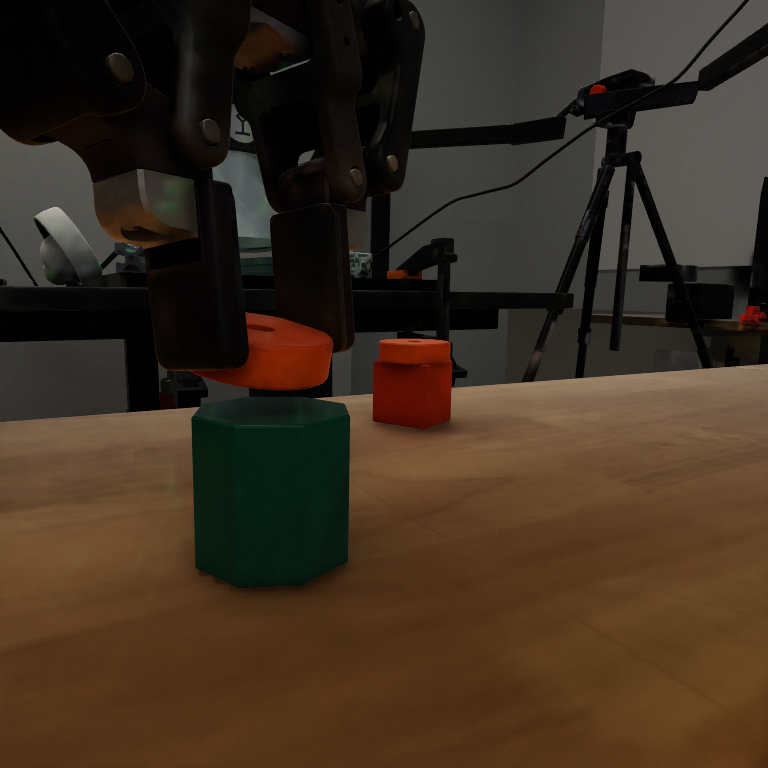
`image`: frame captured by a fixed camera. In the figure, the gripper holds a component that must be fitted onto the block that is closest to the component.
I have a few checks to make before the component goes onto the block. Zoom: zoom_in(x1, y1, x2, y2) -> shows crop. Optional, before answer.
zoom_in(80, 220, 410, 550)
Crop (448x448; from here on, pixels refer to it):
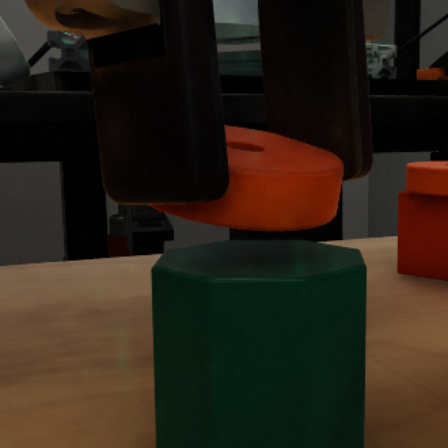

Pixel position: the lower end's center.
(235, 199)

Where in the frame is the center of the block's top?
(261, 256)

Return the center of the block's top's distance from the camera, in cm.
15.1 cm

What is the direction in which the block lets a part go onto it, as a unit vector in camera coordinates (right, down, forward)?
[-0.02, 0.99, 0.15]

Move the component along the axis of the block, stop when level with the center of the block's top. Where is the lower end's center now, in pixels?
(236, 255)

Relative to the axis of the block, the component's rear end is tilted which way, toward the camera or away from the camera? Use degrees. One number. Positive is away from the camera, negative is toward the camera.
-8

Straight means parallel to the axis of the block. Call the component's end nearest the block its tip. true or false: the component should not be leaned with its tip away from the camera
true

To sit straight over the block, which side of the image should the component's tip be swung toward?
Right

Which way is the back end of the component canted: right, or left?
It's canted right.
